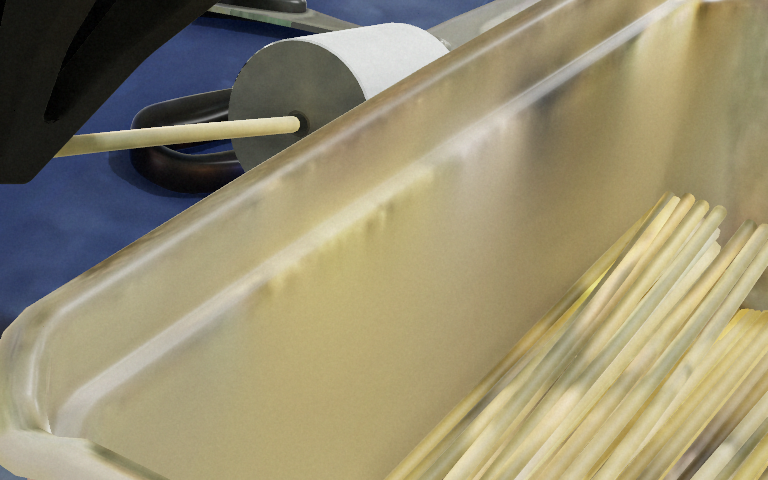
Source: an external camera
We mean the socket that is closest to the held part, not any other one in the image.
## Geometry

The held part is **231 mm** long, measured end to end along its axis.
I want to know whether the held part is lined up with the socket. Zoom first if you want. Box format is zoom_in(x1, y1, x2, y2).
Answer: zoom_in(220, 80, 320, 180)
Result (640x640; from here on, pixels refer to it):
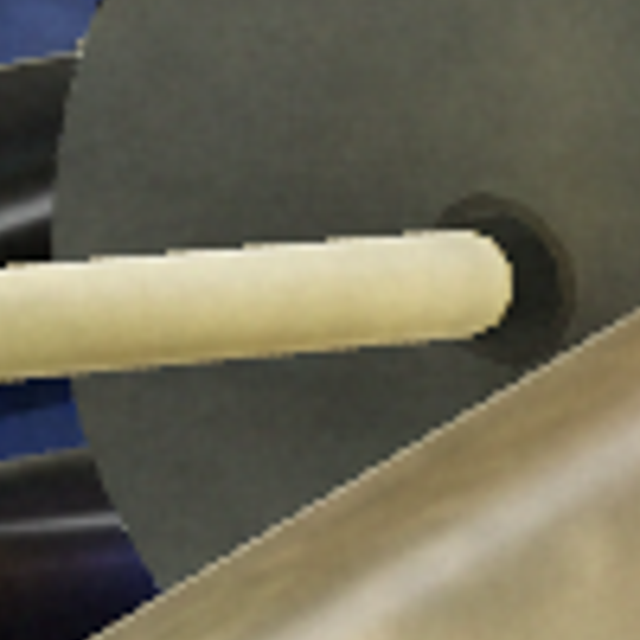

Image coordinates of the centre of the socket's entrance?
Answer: (498, 280)

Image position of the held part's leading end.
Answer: (467, 283)

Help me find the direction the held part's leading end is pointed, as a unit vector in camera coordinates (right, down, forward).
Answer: [0.46, -0.11, 0.88]

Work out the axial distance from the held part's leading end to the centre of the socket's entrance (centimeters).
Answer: 0.26 cm

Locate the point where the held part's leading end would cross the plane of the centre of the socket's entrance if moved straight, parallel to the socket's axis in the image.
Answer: (504, 274)

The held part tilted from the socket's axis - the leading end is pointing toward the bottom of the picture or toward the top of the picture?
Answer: Down

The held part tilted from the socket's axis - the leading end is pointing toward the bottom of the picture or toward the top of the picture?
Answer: Down

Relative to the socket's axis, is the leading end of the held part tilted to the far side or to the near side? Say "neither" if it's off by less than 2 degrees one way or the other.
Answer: Far side

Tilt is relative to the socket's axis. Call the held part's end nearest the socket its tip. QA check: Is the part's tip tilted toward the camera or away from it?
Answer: The tip is tilted 3° away from the camera.
